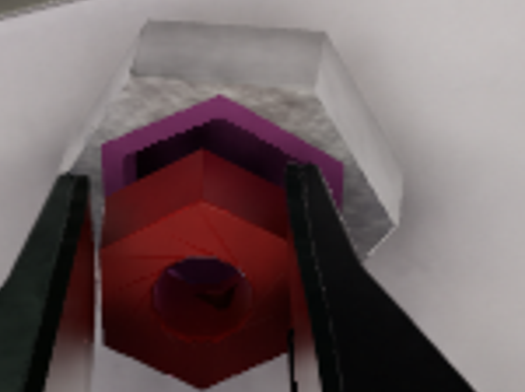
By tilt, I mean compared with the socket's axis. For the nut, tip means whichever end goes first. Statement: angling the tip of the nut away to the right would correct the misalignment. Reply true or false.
true

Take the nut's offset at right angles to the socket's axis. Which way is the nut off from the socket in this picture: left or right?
left

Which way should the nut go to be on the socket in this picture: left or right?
right

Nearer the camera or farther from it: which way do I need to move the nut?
Nearer the camera.

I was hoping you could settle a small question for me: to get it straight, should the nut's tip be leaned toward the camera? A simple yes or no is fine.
Yes

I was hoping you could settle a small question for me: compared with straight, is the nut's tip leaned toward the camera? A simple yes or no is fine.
No

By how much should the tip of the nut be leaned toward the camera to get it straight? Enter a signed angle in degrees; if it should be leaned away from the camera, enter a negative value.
8°
